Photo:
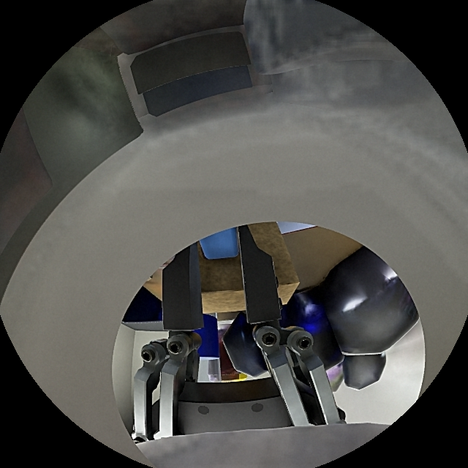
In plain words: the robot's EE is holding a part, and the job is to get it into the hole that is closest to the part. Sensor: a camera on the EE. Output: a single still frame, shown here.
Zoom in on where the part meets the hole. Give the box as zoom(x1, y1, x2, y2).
zoom(170, 200, 270, 300)
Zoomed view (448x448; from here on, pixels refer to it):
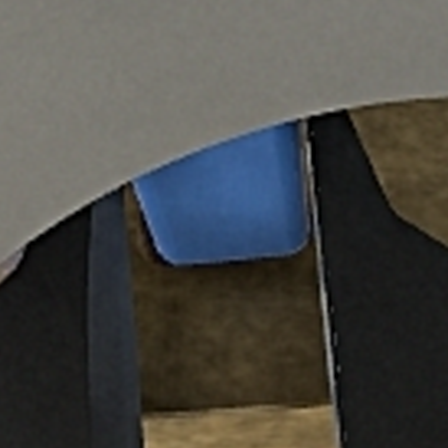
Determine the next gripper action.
Swing the part's tail end 4° to the right and 3° further from the camera, pivoting on its leading end. Shift the part 3 mm to the left and 4 mm further from the camera. Then guide it straight in.
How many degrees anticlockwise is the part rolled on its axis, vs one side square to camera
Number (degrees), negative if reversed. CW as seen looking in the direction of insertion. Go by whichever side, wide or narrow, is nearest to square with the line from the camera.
-8
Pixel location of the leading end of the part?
[236, 239]
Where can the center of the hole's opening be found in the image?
[216, 227]
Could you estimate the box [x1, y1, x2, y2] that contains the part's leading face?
[168, 209, 306, 269]
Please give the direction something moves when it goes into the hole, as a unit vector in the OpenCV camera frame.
[0.01, 0.71, 0.70]
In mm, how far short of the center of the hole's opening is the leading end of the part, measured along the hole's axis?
2 mm
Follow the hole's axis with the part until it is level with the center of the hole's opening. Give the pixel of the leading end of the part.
[237, 245]
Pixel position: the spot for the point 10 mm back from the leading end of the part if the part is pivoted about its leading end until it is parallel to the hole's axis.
[232, 194]
